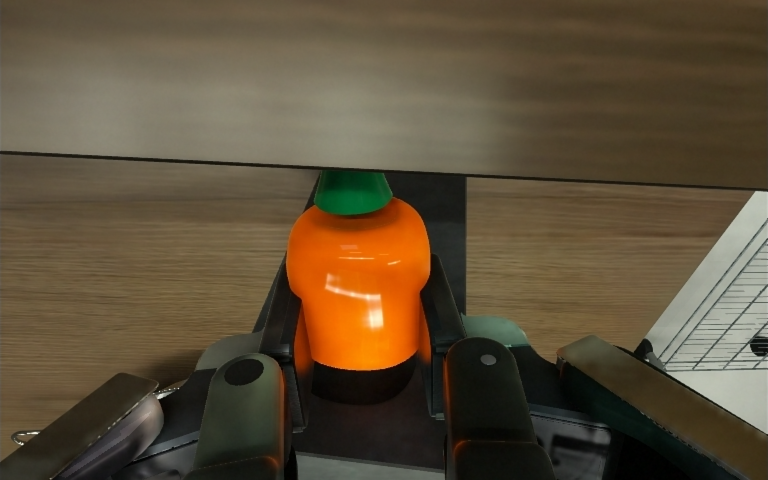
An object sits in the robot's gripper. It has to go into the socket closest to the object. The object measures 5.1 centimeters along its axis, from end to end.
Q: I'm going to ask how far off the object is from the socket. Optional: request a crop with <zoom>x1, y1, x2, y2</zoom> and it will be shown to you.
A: <zoom>110, 20, 570, 480</zoom>
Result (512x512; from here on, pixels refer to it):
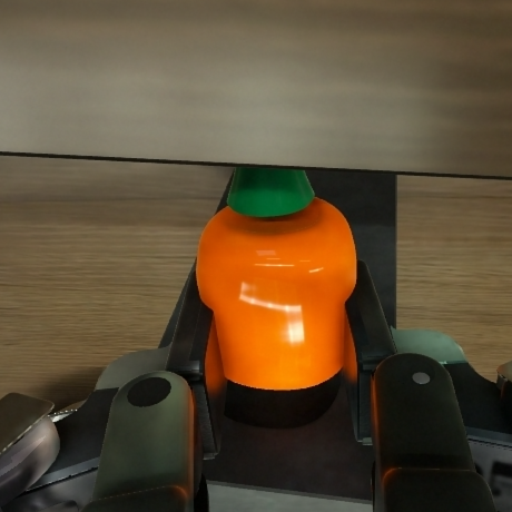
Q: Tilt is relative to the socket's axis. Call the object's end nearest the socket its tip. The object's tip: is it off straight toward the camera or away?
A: Toward, by 12°.
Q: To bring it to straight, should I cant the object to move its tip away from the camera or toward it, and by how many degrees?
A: Tip away from the camera, 12°
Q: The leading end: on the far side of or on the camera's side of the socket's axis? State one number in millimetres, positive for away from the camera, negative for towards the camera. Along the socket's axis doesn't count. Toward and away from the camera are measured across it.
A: -7.9
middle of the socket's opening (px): [275, 368]
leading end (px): [282, 345]
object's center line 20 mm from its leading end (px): [276, 273]
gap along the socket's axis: 20.0 mm
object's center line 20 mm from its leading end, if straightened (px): [277, 285]
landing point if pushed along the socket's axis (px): [287, 393]
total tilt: 12 degrees
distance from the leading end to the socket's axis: 8.2 mm
